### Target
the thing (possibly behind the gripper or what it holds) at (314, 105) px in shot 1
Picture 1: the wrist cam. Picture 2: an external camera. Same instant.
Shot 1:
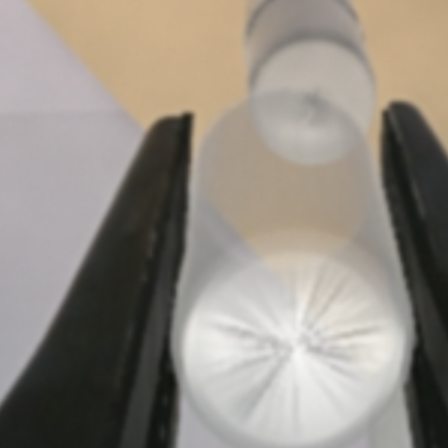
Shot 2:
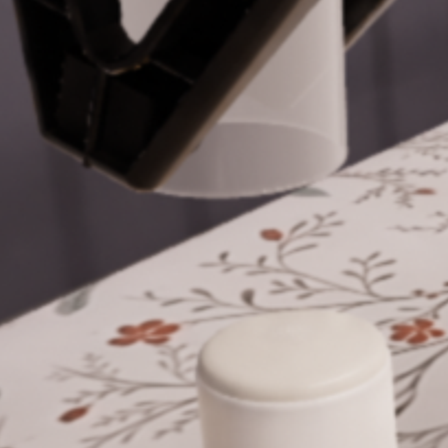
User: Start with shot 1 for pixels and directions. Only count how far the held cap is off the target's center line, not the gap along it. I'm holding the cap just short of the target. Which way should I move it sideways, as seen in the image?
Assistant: Right.
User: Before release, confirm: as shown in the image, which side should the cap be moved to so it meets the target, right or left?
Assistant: Right
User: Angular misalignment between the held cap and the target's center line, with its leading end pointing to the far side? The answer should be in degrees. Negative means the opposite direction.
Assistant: -3
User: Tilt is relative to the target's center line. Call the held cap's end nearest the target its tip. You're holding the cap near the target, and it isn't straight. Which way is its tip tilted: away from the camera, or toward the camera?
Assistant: toward
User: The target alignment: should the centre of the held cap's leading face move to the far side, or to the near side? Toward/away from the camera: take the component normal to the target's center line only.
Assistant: far side
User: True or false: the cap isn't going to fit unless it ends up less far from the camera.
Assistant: False
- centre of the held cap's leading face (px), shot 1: [284, 179]
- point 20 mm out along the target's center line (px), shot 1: [326, 176]
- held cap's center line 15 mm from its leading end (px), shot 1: [289, 266]
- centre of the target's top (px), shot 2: [290, 332]
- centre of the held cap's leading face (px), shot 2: [230, 156]
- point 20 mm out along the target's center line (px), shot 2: [277, 174]
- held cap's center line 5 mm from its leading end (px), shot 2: [228, 114]
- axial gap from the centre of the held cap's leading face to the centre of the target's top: 23.8 mm
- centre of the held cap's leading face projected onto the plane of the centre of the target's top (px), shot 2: [248, 350]
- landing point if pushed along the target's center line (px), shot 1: [278, 94]
